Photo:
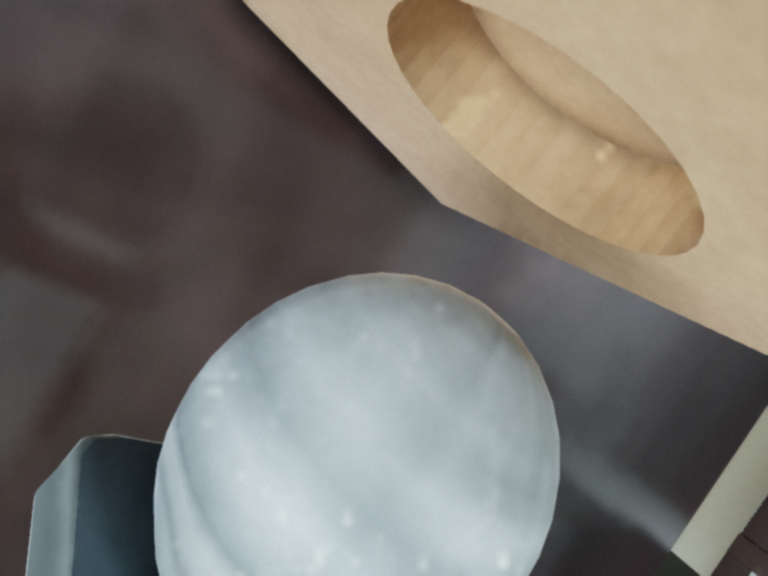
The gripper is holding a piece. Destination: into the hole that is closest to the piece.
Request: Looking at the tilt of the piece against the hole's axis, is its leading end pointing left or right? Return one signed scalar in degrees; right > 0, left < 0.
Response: +4
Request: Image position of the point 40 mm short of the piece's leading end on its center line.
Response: [318, 512]
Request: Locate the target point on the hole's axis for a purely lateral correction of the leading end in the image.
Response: [431, 264]
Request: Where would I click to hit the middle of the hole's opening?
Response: [530, 140]
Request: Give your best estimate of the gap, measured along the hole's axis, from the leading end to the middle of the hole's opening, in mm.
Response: 22 mm
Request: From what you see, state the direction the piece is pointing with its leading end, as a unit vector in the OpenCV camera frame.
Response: [0.65, -0.74, -0.18]
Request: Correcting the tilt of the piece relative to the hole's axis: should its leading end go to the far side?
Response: yes
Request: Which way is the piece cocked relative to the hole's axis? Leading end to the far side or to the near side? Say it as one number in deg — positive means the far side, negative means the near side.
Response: -10
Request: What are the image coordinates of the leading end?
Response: [498, 319]
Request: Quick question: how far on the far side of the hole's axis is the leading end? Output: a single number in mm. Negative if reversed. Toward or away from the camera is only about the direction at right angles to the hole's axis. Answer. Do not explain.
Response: +2
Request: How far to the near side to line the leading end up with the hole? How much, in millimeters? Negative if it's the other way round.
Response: +2
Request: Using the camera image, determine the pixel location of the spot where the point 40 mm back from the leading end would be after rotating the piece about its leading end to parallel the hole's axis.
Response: [320, 543]
